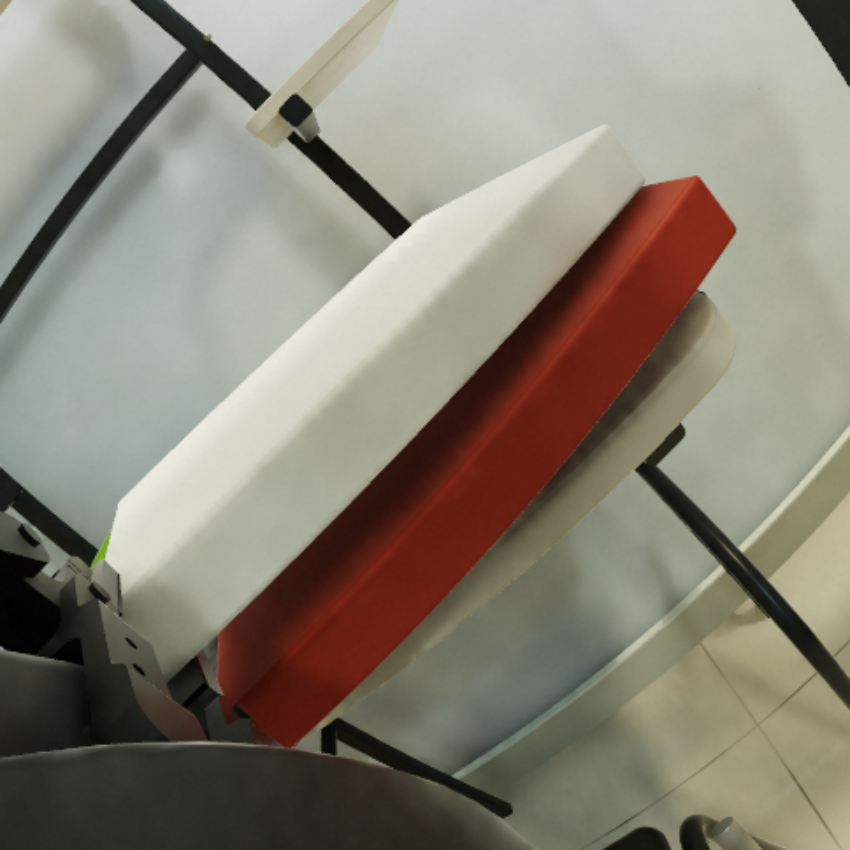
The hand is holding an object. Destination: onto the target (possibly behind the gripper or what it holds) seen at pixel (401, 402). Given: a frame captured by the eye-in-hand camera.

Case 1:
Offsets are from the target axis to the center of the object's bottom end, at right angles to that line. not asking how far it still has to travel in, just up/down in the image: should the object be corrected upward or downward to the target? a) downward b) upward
b

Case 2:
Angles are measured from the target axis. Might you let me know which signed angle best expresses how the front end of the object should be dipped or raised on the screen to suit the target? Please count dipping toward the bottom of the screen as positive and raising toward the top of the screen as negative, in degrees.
-6°
